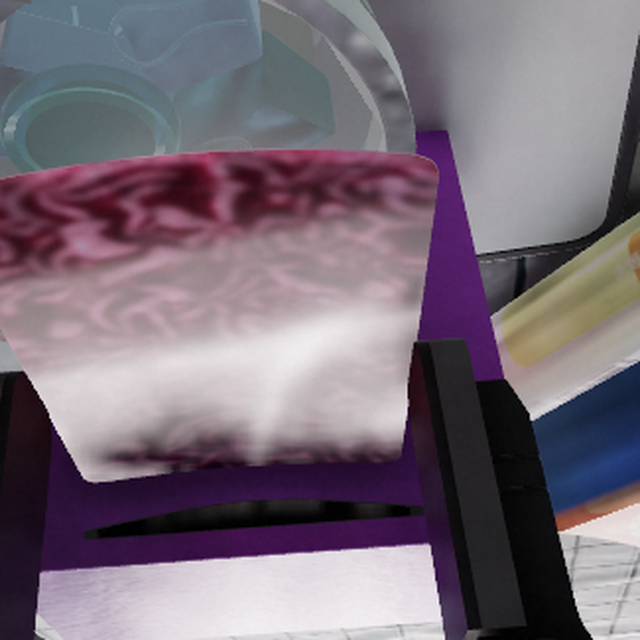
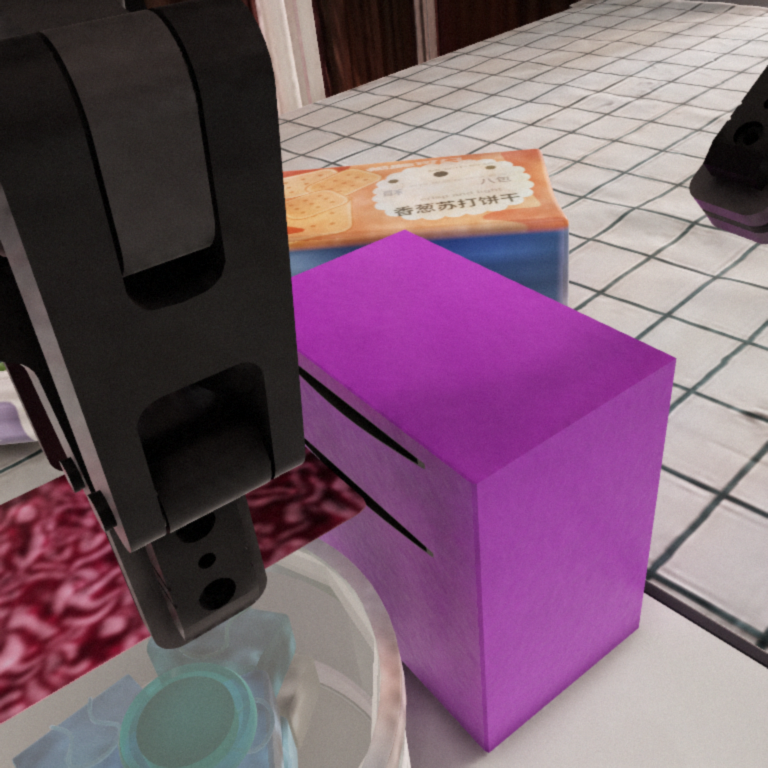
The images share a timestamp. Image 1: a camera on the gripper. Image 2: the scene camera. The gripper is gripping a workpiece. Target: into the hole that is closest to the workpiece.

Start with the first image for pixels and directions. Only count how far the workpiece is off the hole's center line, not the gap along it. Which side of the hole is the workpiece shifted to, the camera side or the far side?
The far side, 4.1 mm.
